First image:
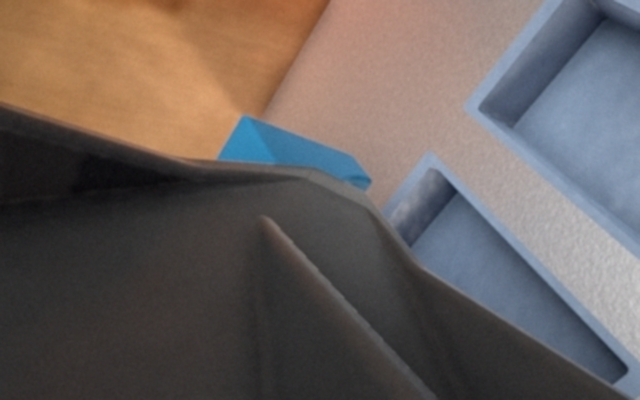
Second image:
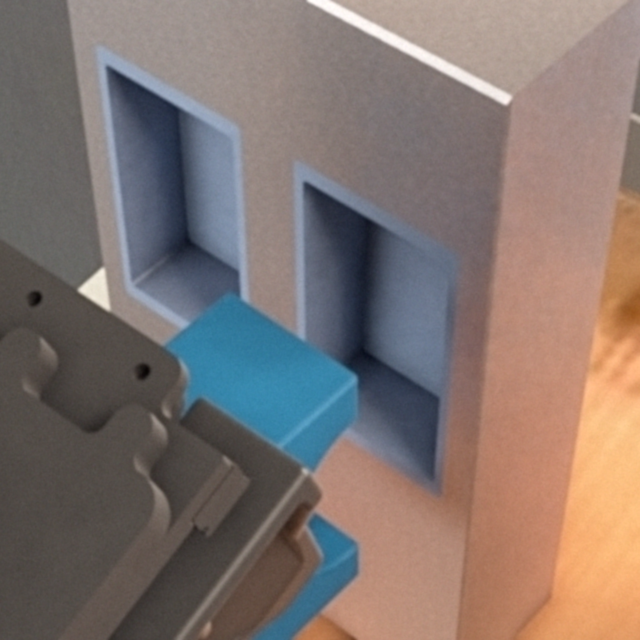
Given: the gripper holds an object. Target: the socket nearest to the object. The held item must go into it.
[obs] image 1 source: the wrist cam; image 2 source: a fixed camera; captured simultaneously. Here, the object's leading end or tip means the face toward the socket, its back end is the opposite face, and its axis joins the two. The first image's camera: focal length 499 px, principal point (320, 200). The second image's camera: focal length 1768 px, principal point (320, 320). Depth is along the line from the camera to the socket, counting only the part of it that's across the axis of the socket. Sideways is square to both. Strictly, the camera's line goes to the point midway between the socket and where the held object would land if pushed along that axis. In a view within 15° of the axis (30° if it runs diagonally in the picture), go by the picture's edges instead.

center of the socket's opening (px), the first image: (464, 299)
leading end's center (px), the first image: (376, 294)
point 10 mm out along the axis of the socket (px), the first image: (439, 297)
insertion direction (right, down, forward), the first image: [0.73, 0.17, 0.66]
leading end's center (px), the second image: (297, 438)
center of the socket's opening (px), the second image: (371, 338)
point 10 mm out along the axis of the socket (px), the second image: (337, 369)
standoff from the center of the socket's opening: 25.2 mm
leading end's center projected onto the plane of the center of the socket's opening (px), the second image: (385, 359)
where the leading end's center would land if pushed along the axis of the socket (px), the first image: (446, 299)
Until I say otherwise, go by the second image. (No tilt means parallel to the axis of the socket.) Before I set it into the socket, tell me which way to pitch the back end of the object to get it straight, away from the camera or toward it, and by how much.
Toward the camera by 2°
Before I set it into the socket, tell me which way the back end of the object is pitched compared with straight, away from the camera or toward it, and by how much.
Away from the camera by 2°
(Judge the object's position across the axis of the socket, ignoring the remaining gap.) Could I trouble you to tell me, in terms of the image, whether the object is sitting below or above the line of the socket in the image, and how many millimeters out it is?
Below, 4.7 mm
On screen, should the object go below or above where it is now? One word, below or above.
above
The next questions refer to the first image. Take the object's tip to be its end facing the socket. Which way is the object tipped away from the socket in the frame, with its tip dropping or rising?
dropping
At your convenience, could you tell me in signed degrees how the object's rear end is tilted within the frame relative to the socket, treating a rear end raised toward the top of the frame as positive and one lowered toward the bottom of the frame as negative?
+2°
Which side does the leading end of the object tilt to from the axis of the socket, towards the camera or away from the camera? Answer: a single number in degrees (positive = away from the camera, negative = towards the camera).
0
